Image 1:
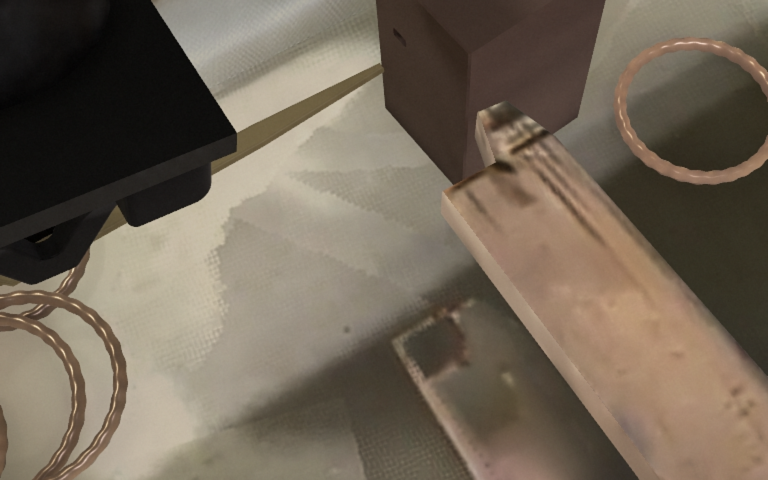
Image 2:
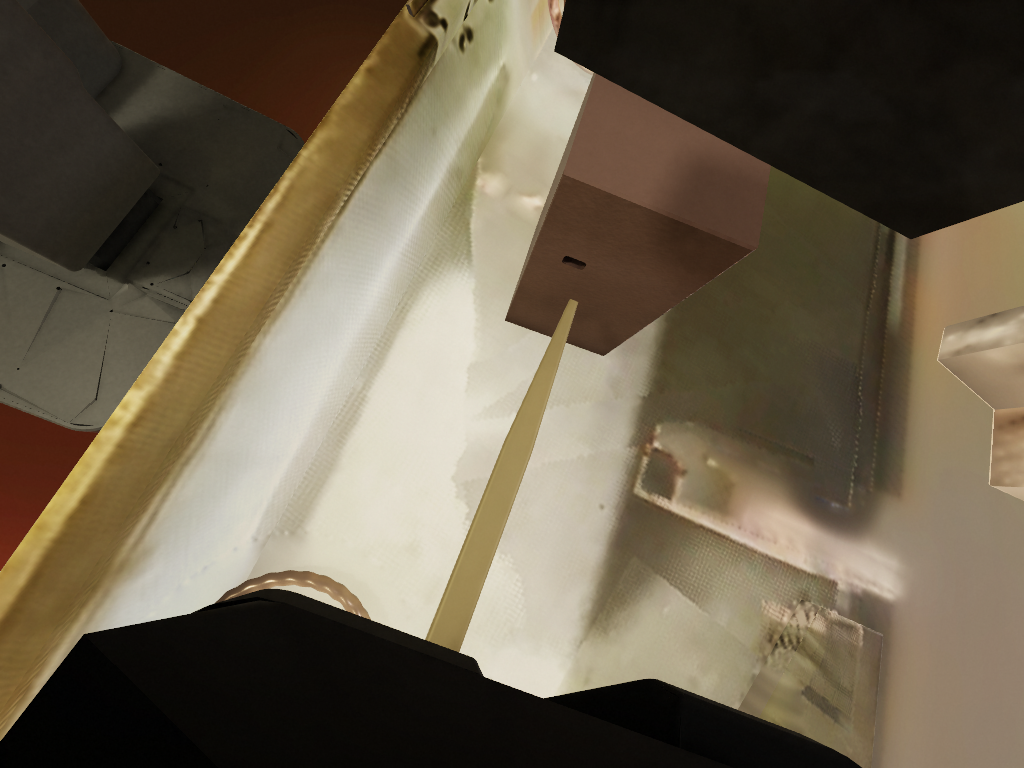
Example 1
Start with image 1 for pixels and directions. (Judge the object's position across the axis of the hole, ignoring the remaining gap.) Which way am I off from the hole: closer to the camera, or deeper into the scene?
Deeper into the scene.

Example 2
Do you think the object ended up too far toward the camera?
No

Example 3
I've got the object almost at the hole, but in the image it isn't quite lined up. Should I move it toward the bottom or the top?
top

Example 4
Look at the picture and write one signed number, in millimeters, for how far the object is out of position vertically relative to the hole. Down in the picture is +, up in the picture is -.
+4.5 mm

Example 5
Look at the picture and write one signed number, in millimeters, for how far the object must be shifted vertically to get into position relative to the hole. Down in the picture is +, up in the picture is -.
-4.5 mm

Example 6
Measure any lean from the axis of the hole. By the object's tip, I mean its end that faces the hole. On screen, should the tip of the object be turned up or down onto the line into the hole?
up

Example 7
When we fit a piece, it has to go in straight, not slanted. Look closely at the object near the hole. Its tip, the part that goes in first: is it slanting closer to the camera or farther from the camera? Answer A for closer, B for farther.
A
